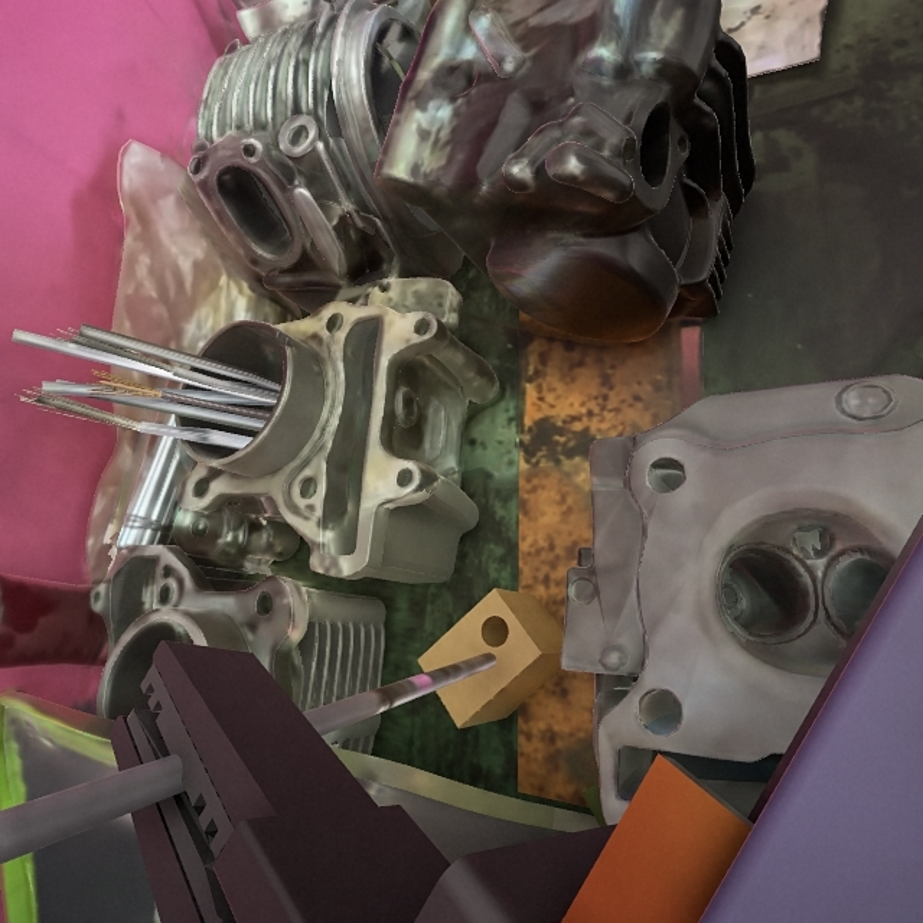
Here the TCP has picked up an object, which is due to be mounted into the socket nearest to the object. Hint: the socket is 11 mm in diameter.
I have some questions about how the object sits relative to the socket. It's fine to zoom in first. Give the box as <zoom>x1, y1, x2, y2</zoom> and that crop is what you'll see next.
<zoom>390, 580, 550, 740</zoom>
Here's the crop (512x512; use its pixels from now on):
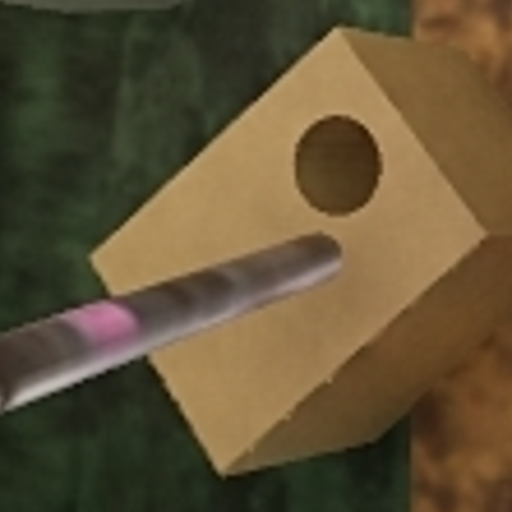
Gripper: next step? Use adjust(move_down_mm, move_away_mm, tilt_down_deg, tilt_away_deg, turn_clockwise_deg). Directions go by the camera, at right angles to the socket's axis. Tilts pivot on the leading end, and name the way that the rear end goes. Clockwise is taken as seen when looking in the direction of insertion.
adjust(-9.5, 4.4, -5, 8, 0)
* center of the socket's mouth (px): [336, 165]
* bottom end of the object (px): [323, 256]
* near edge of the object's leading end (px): [346, 256]
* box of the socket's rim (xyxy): [293, 115, 381, 216]
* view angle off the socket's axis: 25.2 degrees
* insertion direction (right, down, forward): [0.47, 0.26, 0.84]
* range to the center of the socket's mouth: 23.3 cm
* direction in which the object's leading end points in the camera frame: [0.34, 0.19, 0.92]
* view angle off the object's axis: 18.3 degrees
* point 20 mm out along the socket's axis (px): [255, 161]
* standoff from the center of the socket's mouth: 12.9 mm
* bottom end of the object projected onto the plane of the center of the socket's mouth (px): [373, 254]
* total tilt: 9.6 degrees
